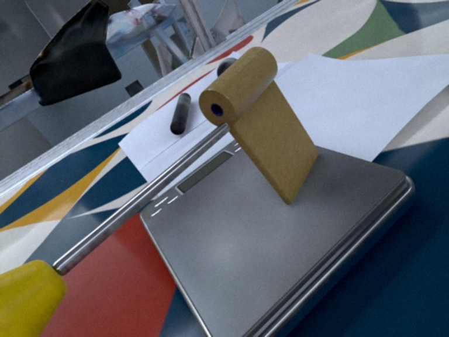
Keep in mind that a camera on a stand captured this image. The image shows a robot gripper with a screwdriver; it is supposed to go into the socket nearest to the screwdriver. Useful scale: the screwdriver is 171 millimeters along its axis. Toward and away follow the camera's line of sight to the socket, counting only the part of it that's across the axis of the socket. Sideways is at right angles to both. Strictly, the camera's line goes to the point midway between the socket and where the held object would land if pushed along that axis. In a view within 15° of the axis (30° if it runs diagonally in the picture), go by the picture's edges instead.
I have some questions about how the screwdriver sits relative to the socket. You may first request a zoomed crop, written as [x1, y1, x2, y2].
[190, 80, 290, 180]
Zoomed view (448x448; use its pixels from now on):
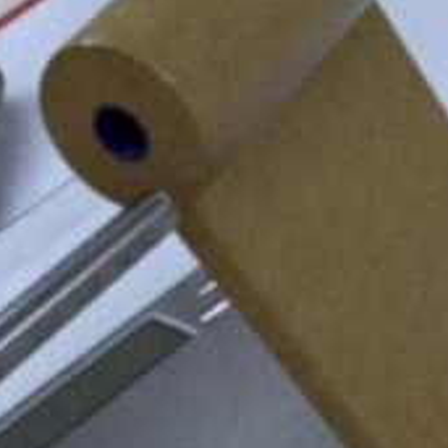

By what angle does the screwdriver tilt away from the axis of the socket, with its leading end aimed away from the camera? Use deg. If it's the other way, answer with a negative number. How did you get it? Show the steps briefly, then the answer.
If it were straight, the screwdriver would be seen about 51° from end-on
It's seen about 50° from end-on
Its tail end leans 51 - 50 = 1° closer to the camera, so its leading end points farther from the camera
Answer: 1

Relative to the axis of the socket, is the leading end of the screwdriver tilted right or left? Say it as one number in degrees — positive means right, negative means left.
6

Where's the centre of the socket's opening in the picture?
(120, 133)

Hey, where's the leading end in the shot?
(164, 206)

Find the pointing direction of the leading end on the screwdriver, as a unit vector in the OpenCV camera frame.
[0.59, -0.58, 0.57]

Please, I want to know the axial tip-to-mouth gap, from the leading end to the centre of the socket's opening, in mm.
2.1 mm

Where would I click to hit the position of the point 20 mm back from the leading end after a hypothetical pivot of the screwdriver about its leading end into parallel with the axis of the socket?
(37, 348)

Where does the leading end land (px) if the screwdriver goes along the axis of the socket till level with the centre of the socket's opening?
(176, 193)

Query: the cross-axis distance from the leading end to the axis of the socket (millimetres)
7.3 mm
